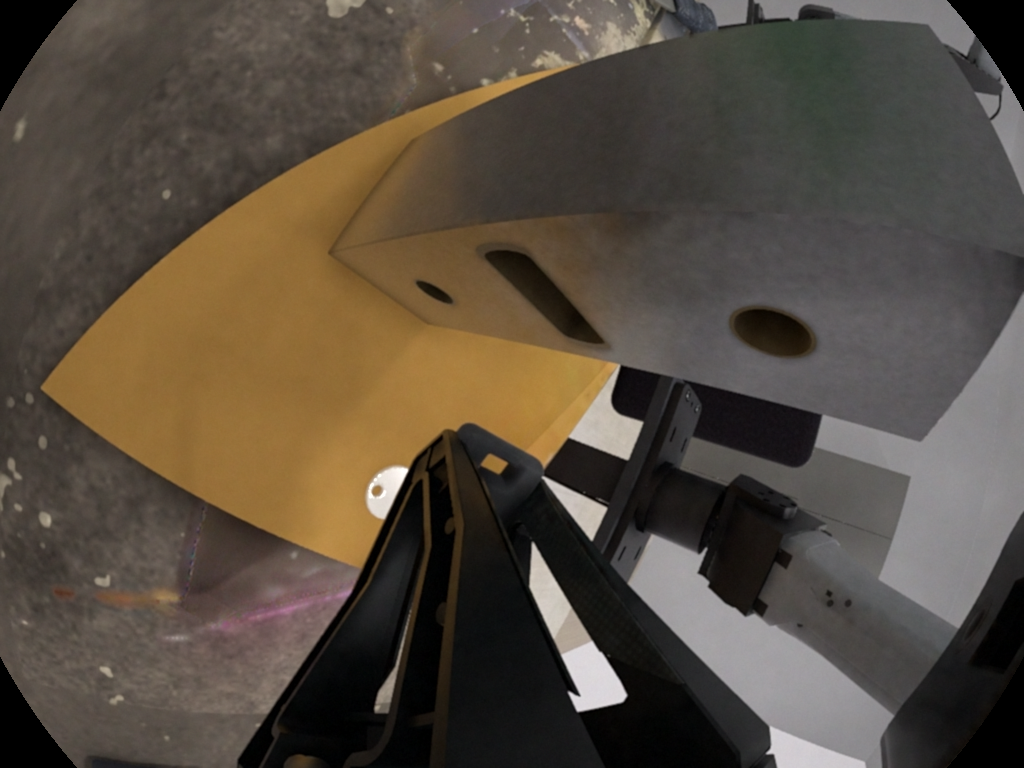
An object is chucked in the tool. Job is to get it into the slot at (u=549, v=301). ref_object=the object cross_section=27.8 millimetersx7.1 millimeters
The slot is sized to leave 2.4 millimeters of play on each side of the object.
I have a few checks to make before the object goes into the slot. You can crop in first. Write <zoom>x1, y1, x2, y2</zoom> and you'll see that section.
<zoom>360, 160, 730, 530</zoom>
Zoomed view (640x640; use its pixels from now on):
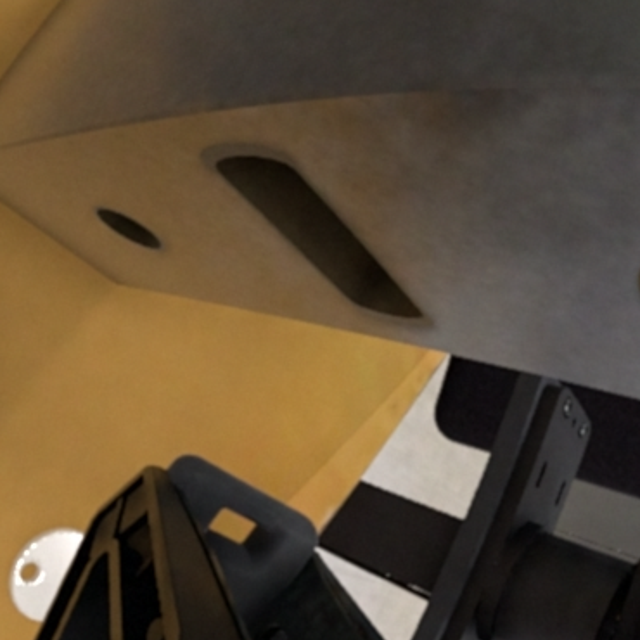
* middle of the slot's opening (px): (327, 245)
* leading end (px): (259, 491)
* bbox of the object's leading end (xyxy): [188, 446, 324, 530]
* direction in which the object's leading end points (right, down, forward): [0.59, -0.80, -0.09]
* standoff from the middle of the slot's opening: 28 mm
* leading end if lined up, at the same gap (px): (215, 465)
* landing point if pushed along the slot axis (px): (349, 308)
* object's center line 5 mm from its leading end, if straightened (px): (242, 525)

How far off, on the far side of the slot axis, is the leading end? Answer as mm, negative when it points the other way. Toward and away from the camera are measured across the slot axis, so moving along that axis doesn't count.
17

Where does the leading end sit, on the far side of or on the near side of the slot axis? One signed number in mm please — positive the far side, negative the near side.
17

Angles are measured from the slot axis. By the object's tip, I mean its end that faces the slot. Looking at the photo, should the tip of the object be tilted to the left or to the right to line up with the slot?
To the left.

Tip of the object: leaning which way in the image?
Right

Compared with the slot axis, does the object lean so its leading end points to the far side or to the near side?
near side

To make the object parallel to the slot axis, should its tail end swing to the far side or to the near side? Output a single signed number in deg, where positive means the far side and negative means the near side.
-14

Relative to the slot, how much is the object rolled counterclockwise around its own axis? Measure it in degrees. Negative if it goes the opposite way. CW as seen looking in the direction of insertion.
14
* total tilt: 17 degrees
